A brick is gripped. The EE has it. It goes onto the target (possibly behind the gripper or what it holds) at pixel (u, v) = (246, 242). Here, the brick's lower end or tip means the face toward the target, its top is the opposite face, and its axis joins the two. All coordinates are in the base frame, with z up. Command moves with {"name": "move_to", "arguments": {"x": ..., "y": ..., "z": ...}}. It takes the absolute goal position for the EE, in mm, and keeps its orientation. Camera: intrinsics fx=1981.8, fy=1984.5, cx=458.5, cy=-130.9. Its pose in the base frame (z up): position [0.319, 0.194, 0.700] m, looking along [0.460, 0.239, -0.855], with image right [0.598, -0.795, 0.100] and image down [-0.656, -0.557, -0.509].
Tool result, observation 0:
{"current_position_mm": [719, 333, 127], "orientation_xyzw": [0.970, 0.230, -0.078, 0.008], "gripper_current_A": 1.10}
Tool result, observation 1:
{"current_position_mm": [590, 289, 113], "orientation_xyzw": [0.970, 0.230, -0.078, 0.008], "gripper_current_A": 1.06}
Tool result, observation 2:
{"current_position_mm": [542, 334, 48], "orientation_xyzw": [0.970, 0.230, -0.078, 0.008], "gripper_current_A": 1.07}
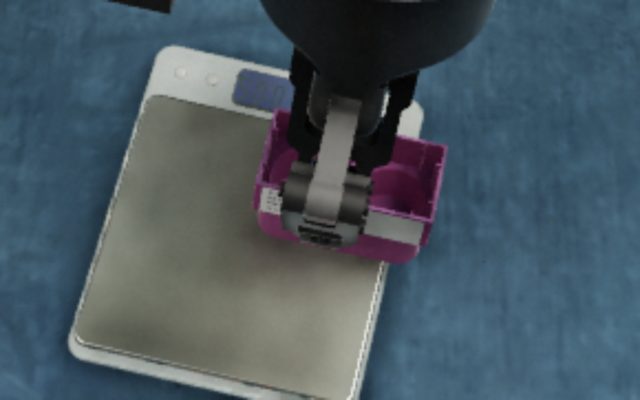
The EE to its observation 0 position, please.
{"name": "move_to", "arguments": {"x": 719, "y": 333, "z": 127}}
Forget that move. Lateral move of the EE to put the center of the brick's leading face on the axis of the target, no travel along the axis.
{"name": "move_to", "arguments": {"x": 515, "y": 356, "z": 48}}
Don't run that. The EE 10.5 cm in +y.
{"name": "move_to", "arguments": {"x": 542, "y": 439, "z": 48}}
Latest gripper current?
1.07 A
